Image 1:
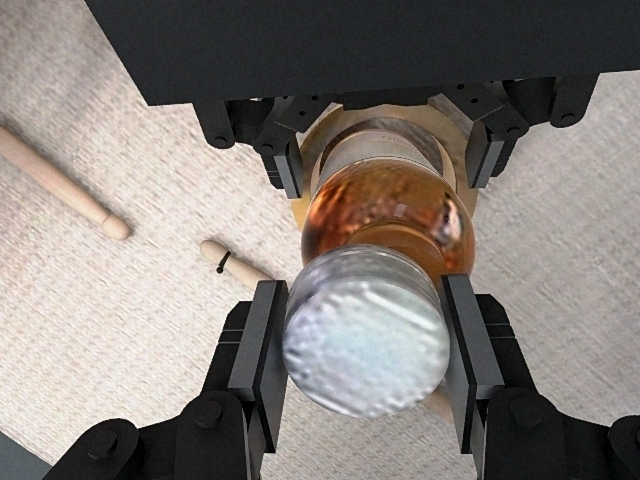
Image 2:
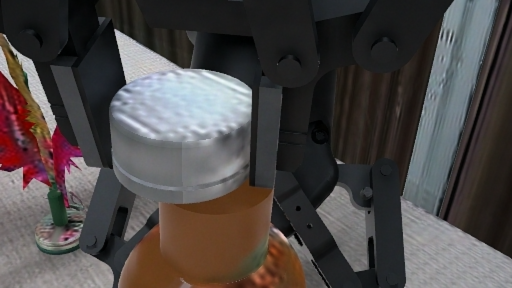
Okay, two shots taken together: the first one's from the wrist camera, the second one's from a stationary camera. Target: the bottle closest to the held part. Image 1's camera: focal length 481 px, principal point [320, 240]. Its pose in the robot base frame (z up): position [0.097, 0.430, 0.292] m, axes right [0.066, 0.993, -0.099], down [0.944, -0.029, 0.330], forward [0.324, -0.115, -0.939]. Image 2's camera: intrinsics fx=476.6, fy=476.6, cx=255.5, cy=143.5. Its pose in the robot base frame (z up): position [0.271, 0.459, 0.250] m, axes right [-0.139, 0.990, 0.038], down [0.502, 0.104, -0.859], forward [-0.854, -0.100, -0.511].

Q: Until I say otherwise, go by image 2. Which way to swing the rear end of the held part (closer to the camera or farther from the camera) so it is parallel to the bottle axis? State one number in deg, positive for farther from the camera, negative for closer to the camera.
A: 4
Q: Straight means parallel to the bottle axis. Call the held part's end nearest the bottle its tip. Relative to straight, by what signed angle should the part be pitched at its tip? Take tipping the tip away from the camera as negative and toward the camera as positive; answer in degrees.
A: +4°
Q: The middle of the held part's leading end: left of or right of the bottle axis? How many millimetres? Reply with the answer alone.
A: 8.7 mm left
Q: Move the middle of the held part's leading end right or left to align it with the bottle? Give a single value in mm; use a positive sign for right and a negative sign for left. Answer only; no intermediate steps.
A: 8.7
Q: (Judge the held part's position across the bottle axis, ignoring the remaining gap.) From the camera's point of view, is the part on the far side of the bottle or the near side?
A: The far side
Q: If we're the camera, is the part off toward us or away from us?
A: away from us
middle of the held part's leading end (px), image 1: [362, 312]
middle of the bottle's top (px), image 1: [395, 303]
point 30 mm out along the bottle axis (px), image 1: [402, 365]
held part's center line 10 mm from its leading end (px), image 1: [362, 333]
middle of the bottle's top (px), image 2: [216, 177]
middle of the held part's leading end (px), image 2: [186, 156]
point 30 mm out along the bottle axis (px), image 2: [216, 82]
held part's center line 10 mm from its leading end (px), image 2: [184, 127]
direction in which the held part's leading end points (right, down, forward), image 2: [-0.04, 0.82, 0.57]
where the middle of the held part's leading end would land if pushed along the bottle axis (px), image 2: [186, 173]
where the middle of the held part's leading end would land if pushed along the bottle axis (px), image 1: [362, 302]
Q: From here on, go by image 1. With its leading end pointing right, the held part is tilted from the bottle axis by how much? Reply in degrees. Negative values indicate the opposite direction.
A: -1
